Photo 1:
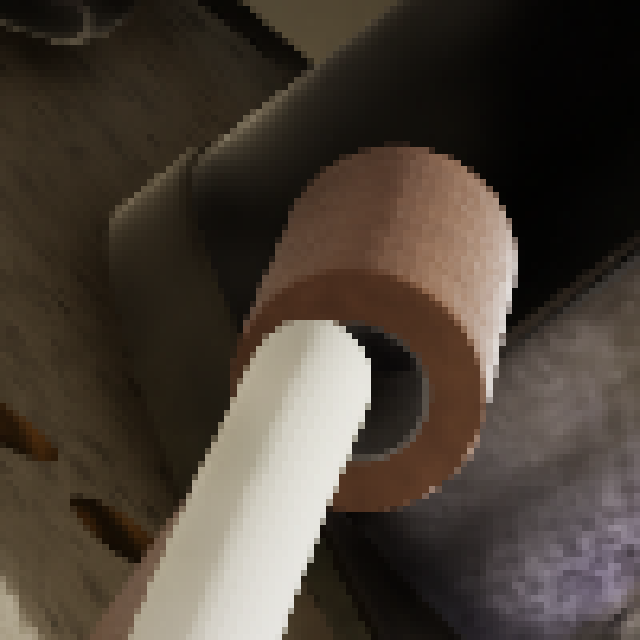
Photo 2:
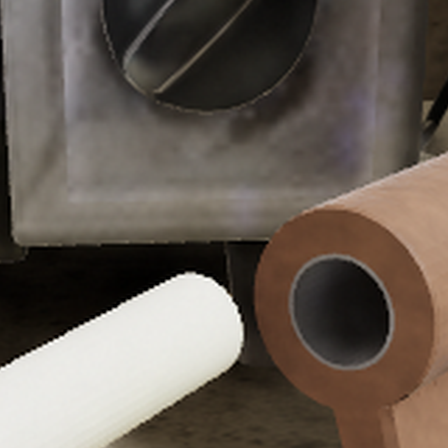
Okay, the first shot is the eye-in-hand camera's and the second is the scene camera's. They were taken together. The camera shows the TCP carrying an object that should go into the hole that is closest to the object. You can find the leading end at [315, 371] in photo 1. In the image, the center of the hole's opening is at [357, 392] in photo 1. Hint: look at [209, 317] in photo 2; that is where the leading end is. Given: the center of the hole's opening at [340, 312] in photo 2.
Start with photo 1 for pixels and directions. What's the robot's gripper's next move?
Tilt the object's back end 3° right and 3° to the near side, pivoting on its leading end. Shift the object 3.8 mm right and 5.3 mm to the far side. Then push it straight in.
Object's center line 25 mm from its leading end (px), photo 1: [260, 482]
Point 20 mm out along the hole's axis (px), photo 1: [333, 470]
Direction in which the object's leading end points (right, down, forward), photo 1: [0.20, -0.34, 0.92]
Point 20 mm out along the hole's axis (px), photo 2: [224, 373]
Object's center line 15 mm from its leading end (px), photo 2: [108, 375]
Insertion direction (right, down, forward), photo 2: [0.63, -0.36, 0.69]
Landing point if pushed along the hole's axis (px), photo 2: [289, 280]
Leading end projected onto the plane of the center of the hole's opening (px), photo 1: [332, 321]

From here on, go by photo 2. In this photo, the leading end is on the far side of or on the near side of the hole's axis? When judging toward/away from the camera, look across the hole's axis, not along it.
Far side

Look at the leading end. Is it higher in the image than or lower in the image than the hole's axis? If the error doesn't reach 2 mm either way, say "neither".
Higher

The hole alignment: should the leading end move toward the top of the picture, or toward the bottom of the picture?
Down
